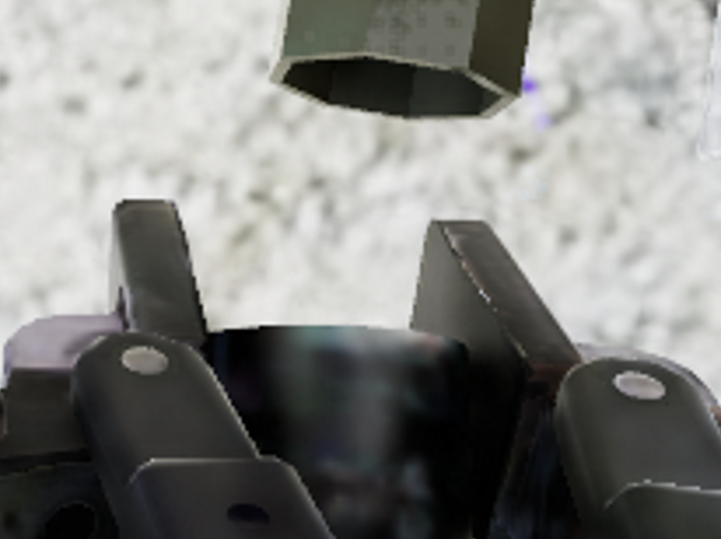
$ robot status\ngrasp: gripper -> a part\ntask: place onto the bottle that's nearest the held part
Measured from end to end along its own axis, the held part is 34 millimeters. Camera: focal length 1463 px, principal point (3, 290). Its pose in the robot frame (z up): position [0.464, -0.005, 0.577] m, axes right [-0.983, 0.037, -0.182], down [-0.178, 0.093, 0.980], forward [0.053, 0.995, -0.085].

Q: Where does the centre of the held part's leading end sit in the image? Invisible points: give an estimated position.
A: (317, 350)

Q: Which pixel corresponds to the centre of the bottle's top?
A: (388, 89)

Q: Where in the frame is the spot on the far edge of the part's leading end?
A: (317, 373)

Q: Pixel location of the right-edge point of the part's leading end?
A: (468, 352)

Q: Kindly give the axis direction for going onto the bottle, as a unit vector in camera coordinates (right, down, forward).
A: [0.18, -0.98, 0.08]

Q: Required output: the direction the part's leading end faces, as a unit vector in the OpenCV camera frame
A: [0.04, -0.98, 0.20]

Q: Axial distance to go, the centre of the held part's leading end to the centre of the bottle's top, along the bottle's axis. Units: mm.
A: 27.1 mm

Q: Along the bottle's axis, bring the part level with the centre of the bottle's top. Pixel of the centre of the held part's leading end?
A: (358, 105)

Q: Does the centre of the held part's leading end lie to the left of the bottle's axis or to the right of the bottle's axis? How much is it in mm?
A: left, 2.8 mm

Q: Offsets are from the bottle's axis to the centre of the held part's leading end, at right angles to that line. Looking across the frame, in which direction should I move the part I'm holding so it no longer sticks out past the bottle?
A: To the right.

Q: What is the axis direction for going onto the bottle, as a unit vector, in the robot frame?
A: [0.00, 0.00, -1.00]

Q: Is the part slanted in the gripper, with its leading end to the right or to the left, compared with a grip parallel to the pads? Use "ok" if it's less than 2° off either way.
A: ok

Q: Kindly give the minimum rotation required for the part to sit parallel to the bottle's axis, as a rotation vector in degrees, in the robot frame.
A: [-7, 8, 0]

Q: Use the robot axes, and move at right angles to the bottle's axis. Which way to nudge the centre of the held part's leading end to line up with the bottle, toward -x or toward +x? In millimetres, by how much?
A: -x, 1.4 mm

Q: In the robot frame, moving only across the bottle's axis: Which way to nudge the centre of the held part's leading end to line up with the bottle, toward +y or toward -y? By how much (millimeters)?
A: -y, 8.5 mm

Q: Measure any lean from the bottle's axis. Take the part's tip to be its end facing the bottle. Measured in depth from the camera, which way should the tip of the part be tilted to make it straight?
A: Toward the camera

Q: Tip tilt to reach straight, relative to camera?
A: 5° toward the camera.

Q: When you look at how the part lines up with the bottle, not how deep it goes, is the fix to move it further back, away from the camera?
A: No
